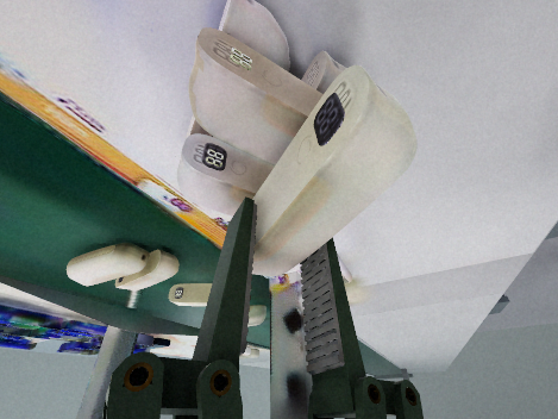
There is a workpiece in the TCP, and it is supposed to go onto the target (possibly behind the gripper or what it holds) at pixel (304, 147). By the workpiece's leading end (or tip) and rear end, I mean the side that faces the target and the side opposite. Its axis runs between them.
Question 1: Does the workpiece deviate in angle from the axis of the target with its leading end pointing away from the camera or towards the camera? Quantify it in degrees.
away, 3°
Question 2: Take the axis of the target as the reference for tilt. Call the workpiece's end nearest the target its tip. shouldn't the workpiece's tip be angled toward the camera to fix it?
yes
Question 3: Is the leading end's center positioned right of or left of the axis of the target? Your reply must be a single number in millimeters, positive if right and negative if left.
-5.1
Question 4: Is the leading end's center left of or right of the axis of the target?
left
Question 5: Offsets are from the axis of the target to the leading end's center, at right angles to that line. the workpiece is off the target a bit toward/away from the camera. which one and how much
away, 12.4 mm
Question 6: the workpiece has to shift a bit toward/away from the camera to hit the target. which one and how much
toward, 12.4 mm
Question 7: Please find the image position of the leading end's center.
x=297, y=178
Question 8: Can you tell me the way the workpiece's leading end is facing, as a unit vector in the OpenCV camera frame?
[-0.07, -0.78, 0.62]
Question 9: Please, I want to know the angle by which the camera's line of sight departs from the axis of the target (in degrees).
38°
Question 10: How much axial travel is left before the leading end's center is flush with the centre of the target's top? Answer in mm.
7.3 mm
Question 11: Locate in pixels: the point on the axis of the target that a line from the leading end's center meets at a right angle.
x=305, y=157
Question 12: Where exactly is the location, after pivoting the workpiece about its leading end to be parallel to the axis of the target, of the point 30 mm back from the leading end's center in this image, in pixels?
x=302, y=226
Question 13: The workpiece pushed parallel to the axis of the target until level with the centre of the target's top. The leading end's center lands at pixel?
x=296, y=168
